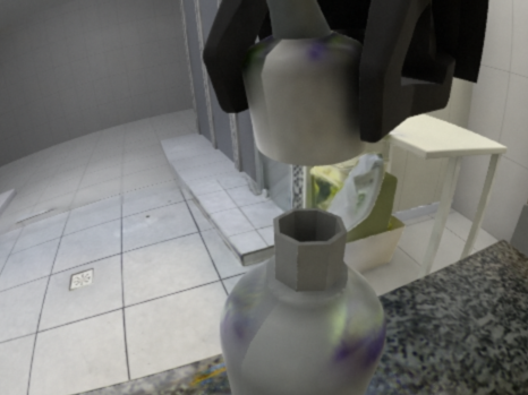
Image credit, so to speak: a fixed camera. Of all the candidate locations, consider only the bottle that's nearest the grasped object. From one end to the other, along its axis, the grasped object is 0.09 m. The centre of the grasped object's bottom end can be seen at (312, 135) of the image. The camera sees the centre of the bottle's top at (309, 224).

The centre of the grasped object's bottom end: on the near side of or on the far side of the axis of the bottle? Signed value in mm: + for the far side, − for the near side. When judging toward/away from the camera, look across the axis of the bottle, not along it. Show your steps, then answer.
Lower end at (312, 135), bottle at (309, 224)
Gap along the axis ≈ 24.2 mm
Pushed straight on, it lands at (310, 228)
Its miss has a component of 3.6 px to the near side
Scale that way ≈ 1.99 px/mm
Offset = 3.6 / 1.99 = 1.8 mm
=> -1.8
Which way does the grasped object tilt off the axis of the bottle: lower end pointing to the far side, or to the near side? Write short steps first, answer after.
If it were straight, the grasped object would be seen about 76° from end-on
It's seen about 62° from end-on
Its tail end leans 76 - 62 = 14° to the near side, so its lower end points to the far side
=> Far side
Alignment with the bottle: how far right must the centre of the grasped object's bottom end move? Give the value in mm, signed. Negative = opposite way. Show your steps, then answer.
Lower end at (312, 135), bottle at (309, 224)
Gap along the axis ≈ 24.2 mm
Pushed straight on, it lands at (310, 228)
Its miss has a component of 0.7 px right
Scale that way ≈ 3.86 px/mm
Offset = 0.7 / 3.86 = 0.2 mm
=> -0.2
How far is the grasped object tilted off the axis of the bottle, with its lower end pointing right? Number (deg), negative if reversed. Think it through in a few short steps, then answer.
Lower end at (312, 135)
20 mm back along its center line: (304, 47)
If it were straight, that would be at (310, 45)
The difference has a component of 5.6 px left
At about 5.14 px/mm, that's 5.6 / 5.14 = 1.1 mm
Its tail end leans asin(1.1 / 20) = 3° that way, so its lower end points right
=> 3
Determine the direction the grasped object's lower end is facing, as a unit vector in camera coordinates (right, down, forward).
[0.18, 0.60, 0.78]
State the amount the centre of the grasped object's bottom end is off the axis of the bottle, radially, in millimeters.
1.8 mm
